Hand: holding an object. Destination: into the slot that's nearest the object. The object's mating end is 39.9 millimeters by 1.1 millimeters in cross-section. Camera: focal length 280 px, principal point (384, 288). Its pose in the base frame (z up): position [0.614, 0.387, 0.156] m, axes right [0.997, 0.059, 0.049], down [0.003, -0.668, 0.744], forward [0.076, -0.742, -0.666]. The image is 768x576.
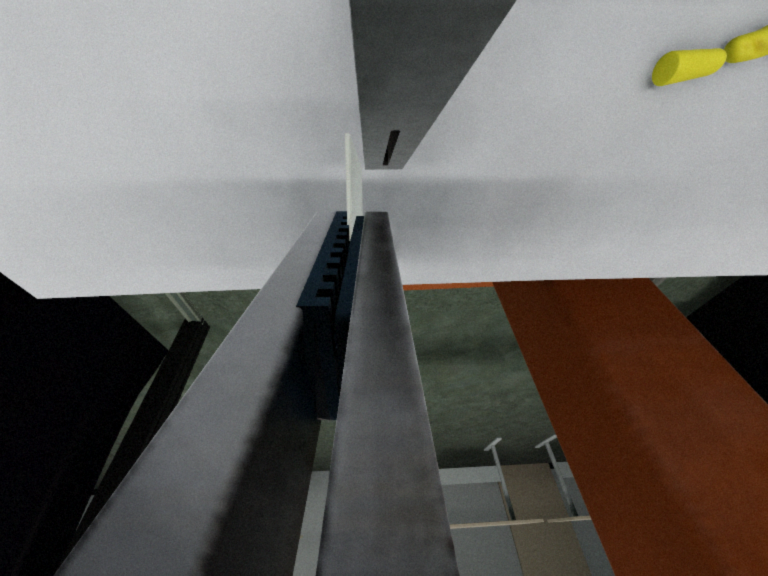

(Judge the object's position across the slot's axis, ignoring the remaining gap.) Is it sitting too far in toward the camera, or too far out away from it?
Too far in toward the camera
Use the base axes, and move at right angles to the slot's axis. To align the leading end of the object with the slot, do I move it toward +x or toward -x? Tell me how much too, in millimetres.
+x, 9.4 mm
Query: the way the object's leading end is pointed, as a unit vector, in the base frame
[-0.02, 0.84, -0.54]
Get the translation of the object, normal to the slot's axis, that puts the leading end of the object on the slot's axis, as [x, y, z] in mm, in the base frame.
[9.4, -1.4, -2.7]
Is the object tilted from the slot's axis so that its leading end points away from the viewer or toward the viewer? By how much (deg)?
Toward, 1°
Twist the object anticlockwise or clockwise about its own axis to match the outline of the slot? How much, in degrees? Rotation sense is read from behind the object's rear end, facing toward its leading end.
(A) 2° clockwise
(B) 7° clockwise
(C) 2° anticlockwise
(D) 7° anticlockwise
A
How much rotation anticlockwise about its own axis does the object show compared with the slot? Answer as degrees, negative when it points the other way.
2
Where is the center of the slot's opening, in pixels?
(389, 152)
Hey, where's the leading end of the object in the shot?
(355, 153)
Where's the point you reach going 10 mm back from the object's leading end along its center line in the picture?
(356, 192)
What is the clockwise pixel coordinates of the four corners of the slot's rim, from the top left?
(390, 130), (400, 130), (388, 165), (382, 165)
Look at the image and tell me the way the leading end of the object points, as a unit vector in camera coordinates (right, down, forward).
[0.01, -0.96, -0.26]
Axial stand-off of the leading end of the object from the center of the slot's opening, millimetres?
0.9 mm
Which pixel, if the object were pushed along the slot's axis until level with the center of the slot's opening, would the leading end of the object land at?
(355, 149)
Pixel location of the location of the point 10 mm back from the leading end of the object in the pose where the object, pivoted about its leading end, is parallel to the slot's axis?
(356, 192)
